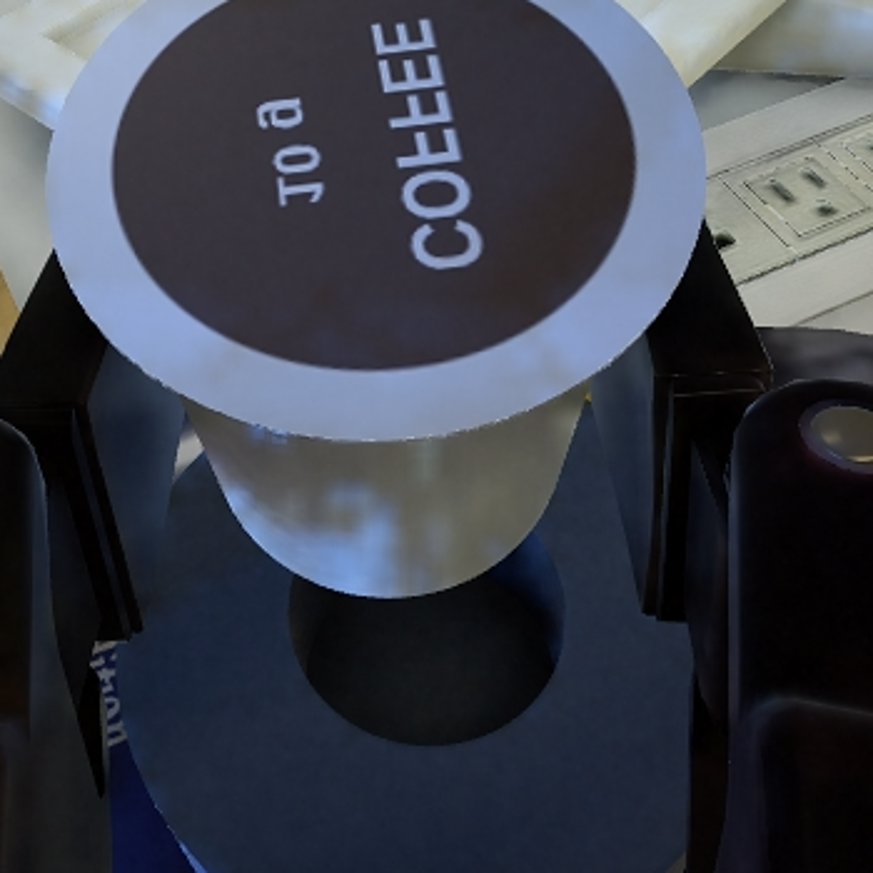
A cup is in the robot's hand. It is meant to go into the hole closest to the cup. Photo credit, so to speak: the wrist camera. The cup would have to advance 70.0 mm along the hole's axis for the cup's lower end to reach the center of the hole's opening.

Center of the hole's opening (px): (425, 604)
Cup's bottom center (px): (387, 428)
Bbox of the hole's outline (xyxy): [287, 484, 565, 746]
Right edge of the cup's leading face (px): (562, 418)
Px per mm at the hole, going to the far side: 5.8
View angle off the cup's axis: 26°
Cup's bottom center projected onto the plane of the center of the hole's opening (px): (410, 691)
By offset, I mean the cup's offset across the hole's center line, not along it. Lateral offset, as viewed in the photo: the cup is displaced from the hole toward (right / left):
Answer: Left
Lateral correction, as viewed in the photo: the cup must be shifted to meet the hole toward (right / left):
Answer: Right
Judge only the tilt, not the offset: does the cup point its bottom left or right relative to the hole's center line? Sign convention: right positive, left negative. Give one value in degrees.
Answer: -1
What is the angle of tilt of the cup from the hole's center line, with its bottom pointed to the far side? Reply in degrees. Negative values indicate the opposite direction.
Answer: 8
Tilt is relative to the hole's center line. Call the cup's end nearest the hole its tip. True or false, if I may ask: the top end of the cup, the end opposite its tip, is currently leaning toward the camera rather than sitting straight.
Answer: True
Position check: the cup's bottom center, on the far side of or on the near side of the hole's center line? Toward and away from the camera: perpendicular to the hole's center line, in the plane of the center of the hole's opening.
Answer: Near side
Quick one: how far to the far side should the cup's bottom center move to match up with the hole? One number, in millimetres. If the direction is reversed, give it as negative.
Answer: 14.1
